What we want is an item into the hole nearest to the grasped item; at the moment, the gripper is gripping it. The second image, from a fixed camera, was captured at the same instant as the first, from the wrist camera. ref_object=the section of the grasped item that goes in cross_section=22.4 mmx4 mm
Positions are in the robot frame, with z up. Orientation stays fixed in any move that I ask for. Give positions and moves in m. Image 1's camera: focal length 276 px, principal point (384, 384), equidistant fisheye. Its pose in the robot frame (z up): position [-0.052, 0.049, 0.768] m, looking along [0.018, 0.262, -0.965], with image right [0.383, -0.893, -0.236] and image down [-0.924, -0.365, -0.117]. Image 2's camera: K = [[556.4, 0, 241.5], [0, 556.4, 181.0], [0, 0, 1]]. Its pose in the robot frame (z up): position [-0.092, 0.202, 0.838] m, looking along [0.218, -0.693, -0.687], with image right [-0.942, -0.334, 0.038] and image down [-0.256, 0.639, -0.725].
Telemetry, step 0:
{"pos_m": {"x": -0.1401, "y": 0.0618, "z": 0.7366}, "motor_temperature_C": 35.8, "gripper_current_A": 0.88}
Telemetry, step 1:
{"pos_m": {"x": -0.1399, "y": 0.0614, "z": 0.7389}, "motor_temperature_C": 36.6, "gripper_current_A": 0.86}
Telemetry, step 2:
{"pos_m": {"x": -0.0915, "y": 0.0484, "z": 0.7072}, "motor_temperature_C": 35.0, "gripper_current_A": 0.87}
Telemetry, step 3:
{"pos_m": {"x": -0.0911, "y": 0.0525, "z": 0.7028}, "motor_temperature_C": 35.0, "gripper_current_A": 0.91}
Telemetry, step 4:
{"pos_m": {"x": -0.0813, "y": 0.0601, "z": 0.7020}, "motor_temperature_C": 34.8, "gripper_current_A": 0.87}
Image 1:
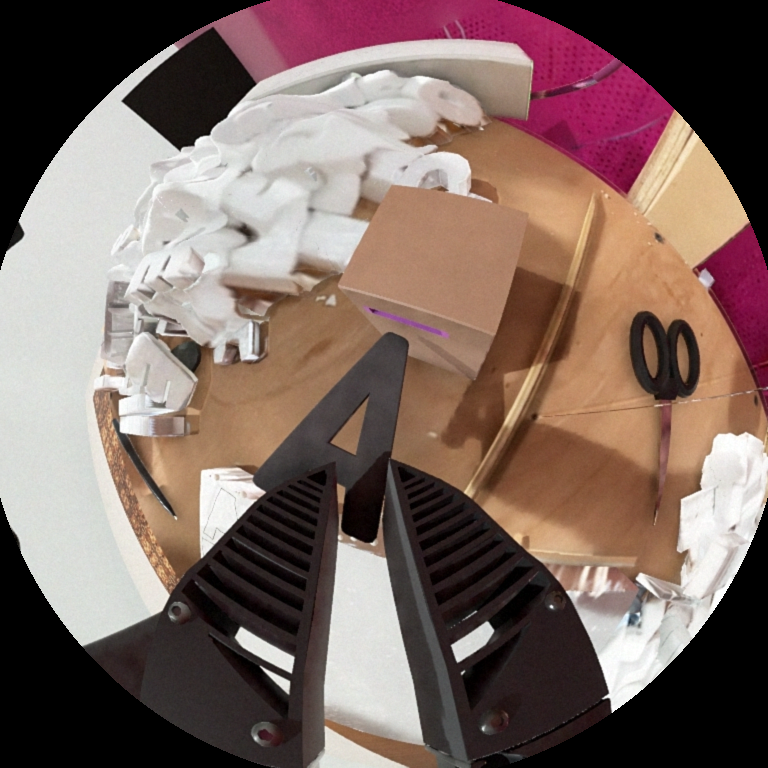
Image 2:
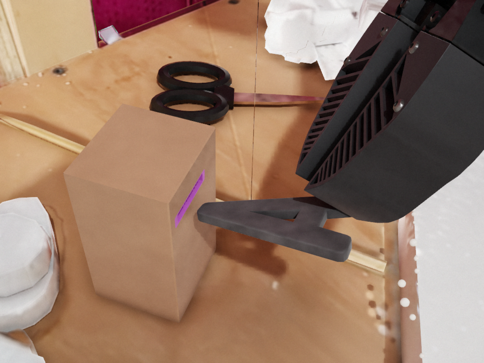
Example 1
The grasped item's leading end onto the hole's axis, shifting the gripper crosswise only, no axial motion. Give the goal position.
{"x": -0.0813, "y": 0.0589, "z": 0.7066}
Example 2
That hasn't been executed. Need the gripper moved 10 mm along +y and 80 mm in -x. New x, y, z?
{"x": -0.1613, "y": 0.0701, "z": 0.7020}
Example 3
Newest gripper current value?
0.87 A
